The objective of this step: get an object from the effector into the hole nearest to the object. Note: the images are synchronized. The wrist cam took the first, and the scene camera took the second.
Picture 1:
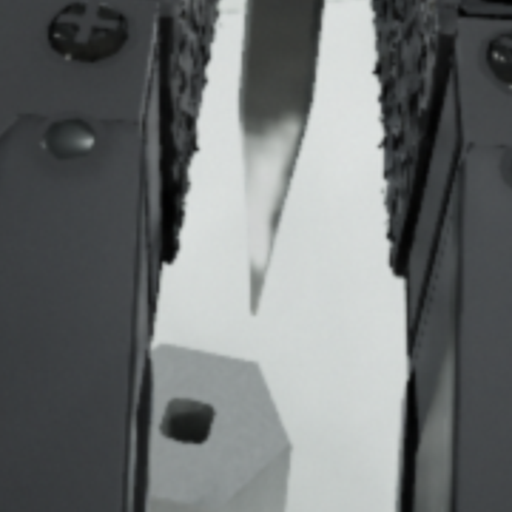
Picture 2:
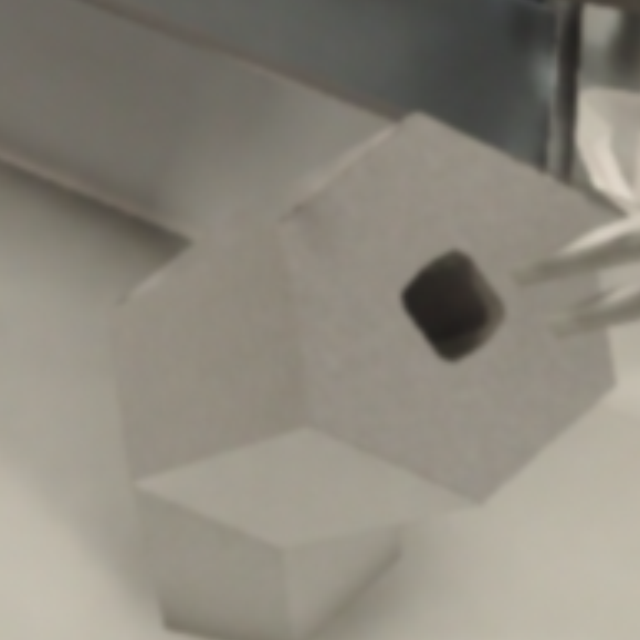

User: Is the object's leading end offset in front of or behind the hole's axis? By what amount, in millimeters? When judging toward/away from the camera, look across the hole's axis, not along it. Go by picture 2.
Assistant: In front, 10.2 mm

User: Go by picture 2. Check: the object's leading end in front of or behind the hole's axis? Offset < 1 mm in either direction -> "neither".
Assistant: In front
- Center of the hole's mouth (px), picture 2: (454, 305)
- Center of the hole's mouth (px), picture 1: (187, 420)
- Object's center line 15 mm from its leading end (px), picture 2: (636, 268)
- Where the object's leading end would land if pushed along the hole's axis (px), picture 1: (247, 440)
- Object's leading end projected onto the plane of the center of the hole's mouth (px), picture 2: (361, 362)
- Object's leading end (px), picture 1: (257, 299)
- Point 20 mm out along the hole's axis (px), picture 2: (562, 264)
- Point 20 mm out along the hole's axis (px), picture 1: (190, 335)
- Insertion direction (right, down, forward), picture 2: [-0.44, 0.15, 0.89]
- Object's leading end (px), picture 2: (534, 300)
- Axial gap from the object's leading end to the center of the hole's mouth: 32.0 mm

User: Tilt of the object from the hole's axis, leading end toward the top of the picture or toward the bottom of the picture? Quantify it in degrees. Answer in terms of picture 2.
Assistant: Up, 1 degree
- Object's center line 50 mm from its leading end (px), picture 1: (283, 13)

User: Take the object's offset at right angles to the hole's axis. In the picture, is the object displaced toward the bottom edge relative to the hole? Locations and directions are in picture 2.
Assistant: Yes

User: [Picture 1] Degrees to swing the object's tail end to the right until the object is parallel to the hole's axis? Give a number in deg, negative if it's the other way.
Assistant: -1

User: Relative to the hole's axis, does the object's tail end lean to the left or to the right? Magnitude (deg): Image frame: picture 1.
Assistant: Right, 1 degree
